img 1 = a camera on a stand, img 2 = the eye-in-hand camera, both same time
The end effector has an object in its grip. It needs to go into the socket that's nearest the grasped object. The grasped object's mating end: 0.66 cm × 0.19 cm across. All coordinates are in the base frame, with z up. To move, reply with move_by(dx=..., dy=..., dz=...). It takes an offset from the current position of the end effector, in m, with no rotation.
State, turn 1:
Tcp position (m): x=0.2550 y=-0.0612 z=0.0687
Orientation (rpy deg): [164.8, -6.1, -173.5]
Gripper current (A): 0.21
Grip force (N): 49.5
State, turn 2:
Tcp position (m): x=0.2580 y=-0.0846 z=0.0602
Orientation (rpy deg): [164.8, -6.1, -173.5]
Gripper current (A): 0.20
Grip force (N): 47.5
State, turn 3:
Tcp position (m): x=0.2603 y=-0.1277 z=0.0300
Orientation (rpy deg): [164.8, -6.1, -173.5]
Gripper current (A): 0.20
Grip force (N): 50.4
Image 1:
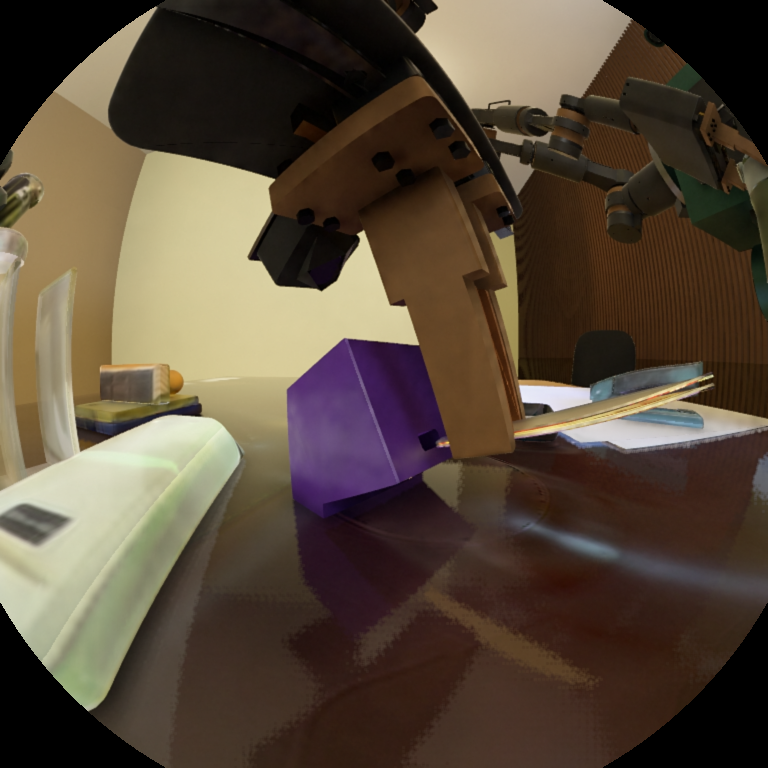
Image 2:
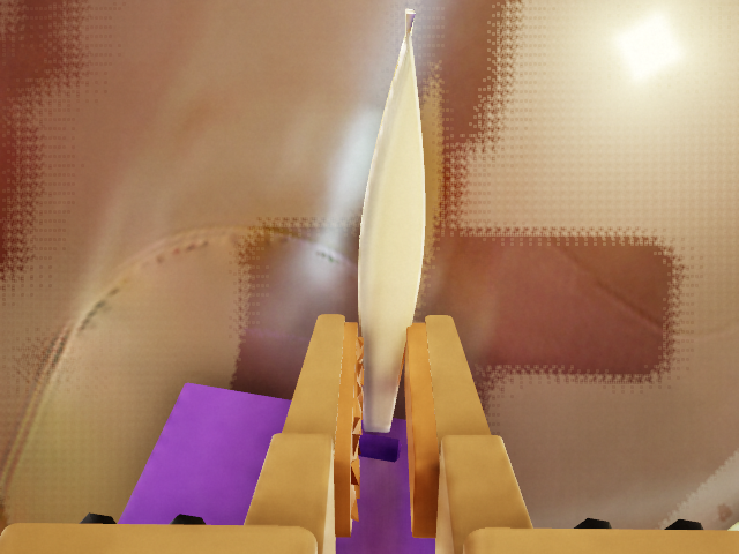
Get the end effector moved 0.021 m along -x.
move_by(dx=-0.0210, dy=0.0000, dz=0.0000)

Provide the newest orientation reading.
[164.8, -6.1, -173.5]
